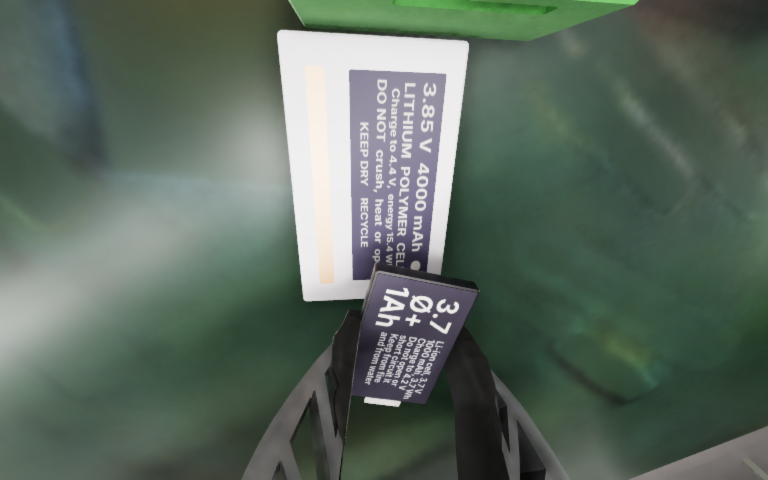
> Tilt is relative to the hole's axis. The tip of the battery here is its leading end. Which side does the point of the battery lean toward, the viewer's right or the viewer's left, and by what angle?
The viewer's right, 13°

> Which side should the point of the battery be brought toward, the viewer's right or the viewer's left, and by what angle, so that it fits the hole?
The viewer's left, 13°

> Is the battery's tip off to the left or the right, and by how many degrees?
The right, 13°

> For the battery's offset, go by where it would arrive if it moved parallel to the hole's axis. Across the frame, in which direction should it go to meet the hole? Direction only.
right

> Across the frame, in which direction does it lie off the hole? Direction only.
left
